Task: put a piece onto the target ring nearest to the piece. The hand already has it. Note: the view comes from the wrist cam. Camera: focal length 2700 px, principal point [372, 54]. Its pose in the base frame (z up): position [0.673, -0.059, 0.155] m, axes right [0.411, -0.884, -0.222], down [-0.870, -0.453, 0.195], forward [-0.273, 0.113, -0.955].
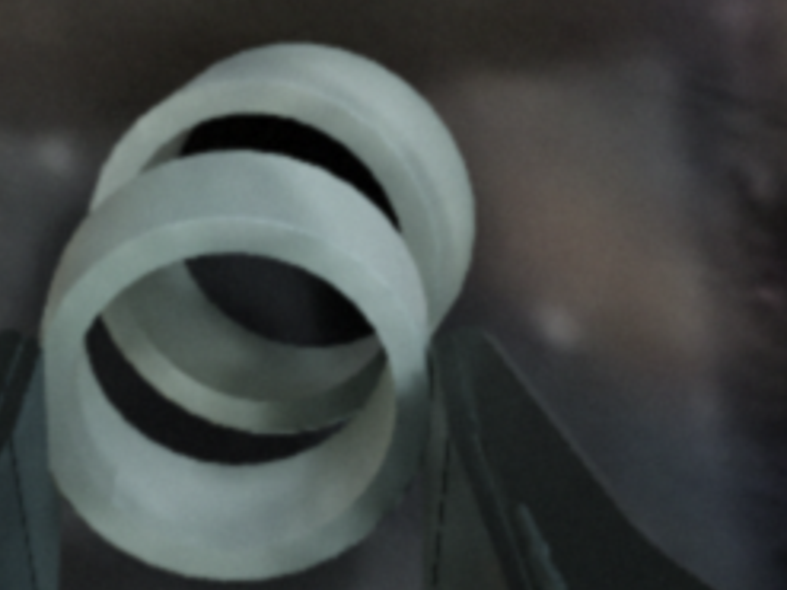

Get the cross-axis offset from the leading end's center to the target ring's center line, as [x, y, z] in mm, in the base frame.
[2.2, 1.1, 0.0]

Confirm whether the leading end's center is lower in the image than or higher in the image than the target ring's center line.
Lower

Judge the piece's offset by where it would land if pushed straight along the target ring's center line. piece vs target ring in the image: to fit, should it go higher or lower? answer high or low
high

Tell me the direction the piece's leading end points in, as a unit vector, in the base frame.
[0.01, 0.27, -0.96]

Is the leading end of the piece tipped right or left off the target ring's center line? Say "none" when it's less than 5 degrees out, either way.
Left

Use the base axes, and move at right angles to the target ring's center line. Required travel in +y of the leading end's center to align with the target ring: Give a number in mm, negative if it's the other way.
+1

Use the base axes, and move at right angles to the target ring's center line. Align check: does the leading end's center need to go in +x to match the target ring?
Yes

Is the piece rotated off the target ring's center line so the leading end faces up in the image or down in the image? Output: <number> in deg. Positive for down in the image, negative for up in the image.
-7

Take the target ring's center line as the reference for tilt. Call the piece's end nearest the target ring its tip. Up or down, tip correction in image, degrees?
Down 7°
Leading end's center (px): [237, 326]
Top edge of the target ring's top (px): [258, 76]
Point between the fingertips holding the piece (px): [232, 306]
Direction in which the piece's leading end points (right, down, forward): [-0.02, -0.32, 0.95]
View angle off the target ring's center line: 22 degrees
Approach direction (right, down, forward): [0.22, -0.19, 0.96]
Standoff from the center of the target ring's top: 5 mm
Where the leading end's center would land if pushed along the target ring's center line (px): [261, 300]
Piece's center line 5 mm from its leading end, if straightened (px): [212, 353]
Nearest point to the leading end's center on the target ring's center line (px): [235, 284]
